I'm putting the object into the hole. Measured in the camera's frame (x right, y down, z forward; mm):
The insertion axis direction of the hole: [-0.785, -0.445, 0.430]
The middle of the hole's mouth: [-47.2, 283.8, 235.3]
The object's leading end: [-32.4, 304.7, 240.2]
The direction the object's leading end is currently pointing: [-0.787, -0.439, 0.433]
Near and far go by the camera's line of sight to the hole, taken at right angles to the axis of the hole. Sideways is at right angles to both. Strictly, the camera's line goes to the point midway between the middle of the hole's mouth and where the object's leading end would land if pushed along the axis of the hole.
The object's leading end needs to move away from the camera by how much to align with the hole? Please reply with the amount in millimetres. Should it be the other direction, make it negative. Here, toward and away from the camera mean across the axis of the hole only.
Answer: -18
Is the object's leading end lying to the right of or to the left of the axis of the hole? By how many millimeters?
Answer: right, 3 mm
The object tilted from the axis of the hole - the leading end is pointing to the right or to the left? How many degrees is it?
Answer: 0 degrees
